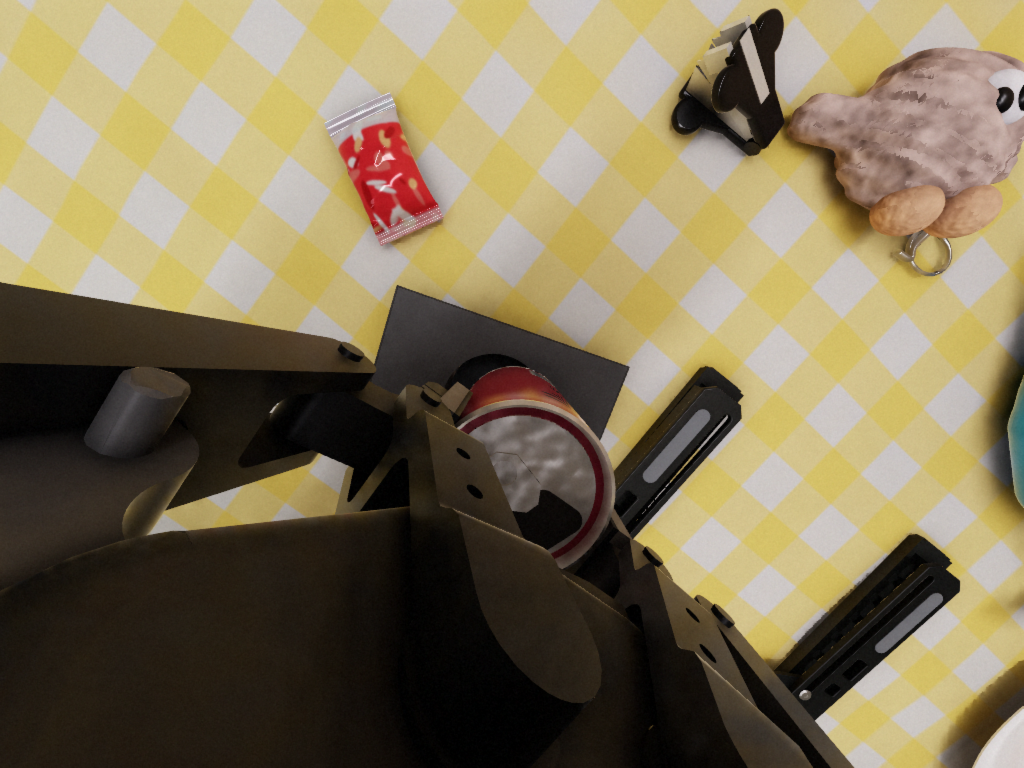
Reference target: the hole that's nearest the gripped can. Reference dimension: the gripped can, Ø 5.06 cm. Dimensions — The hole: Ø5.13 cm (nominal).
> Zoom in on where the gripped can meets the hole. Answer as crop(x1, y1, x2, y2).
crop(390, 350, 630, 590)
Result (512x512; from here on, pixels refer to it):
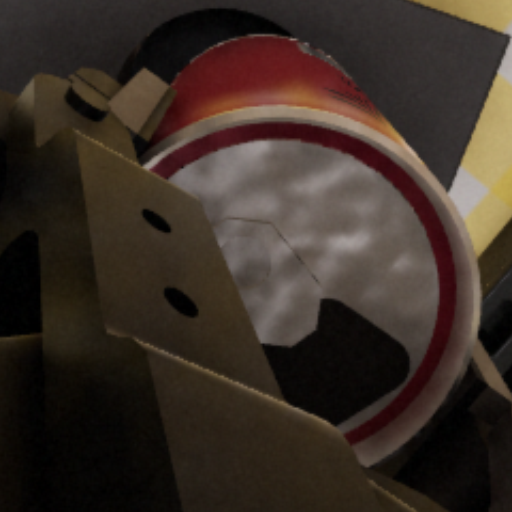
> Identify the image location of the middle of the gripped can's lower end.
[262, 141]
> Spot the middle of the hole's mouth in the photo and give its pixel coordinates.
[220, 117]
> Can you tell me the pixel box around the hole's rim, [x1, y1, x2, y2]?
[110, 9, 328, 221]
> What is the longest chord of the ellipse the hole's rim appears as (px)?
219
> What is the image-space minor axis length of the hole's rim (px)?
213
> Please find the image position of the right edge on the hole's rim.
[329, 117]
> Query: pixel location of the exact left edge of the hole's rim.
[110, 118]
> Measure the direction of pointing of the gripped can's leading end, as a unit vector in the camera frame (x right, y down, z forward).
[-0.02, -0.15, 0.99]
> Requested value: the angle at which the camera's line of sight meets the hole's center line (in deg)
13
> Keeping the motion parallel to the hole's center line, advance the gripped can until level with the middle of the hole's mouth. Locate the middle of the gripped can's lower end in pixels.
[262, 139]
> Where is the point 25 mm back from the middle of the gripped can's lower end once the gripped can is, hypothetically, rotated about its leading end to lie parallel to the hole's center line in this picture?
[265, 172]
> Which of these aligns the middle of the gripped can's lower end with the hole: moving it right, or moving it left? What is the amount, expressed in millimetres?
10.0 mm left
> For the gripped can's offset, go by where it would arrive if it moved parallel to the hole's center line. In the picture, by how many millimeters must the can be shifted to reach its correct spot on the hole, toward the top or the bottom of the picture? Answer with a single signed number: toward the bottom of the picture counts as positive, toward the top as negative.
-5.3 mm
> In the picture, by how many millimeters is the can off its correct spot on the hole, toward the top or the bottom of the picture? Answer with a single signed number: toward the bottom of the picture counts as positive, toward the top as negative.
+5.3 mm
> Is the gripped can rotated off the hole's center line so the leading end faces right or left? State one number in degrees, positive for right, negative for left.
0
